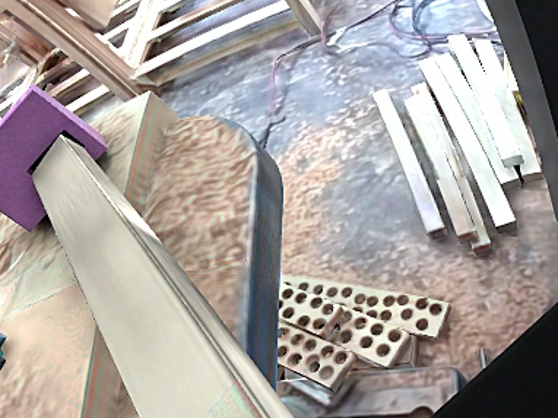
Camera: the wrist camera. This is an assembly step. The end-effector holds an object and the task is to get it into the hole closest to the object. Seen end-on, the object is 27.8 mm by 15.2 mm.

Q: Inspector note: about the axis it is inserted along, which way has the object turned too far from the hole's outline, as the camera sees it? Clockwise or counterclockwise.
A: counterclockwise
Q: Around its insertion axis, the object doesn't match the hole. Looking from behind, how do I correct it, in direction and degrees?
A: Clockwise by 7°
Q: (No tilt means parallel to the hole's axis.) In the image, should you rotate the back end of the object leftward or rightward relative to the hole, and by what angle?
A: Leftward, 7°
